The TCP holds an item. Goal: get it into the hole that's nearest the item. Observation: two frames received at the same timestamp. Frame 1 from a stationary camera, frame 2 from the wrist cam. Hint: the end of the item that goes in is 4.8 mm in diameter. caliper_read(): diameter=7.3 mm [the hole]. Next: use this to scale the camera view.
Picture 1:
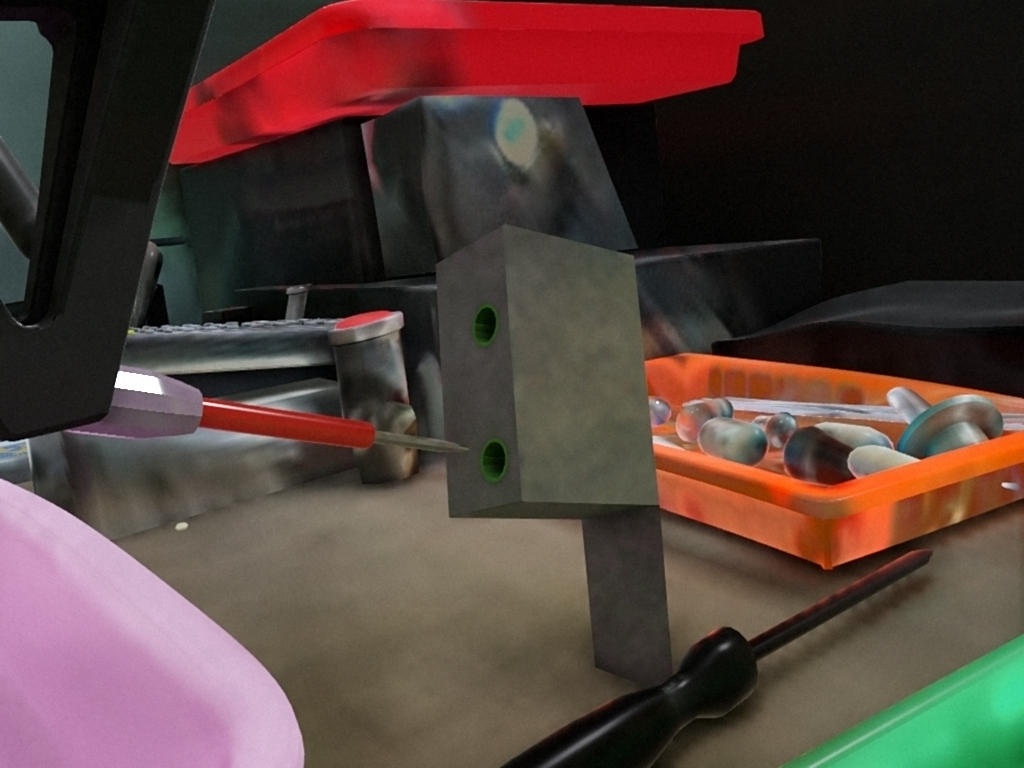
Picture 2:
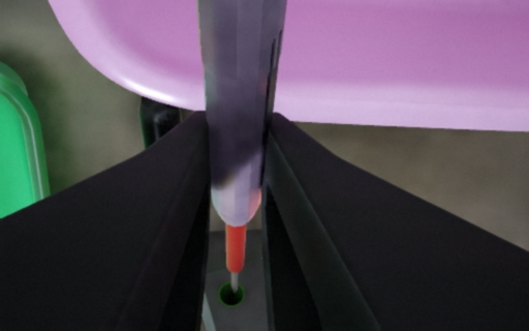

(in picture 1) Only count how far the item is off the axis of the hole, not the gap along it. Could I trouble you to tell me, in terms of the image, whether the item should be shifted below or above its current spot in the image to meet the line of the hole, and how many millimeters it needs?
Below, 1.7 mm

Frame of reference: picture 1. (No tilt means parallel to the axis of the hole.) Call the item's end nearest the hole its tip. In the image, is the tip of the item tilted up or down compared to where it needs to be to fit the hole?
down

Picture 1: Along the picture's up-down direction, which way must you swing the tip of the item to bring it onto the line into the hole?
Upward
